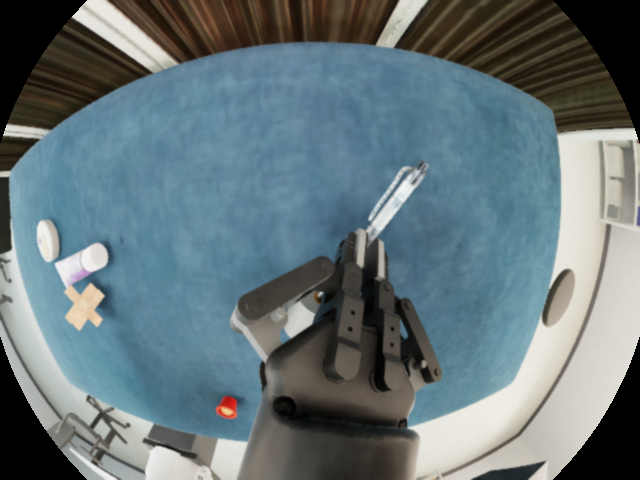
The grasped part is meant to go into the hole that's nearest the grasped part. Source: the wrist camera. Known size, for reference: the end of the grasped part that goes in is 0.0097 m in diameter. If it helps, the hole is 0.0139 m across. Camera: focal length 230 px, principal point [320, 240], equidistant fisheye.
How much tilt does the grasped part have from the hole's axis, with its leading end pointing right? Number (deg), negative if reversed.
-8.4

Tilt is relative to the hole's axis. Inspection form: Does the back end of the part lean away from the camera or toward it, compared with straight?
The back end leans 2.3° toward the camera.

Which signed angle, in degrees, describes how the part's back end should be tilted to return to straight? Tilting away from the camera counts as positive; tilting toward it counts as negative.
+2.3°
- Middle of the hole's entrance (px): [321, 298]
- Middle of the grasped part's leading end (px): [319, 295]
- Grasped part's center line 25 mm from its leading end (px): [334, 278]
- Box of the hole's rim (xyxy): [314, 293, 328, 304]
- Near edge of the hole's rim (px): [319, 302]
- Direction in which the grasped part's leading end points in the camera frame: [-0.49, 0.72, 0.49]
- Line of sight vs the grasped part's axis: 49.8°
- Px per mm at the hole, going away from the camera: 0.7
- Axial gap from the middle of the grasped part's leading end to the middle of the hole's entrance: 1 mm
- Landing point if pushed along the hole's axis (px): [318, 297]
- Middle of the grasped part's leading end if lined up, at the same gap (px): [321, 297]
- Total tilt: 8.7°
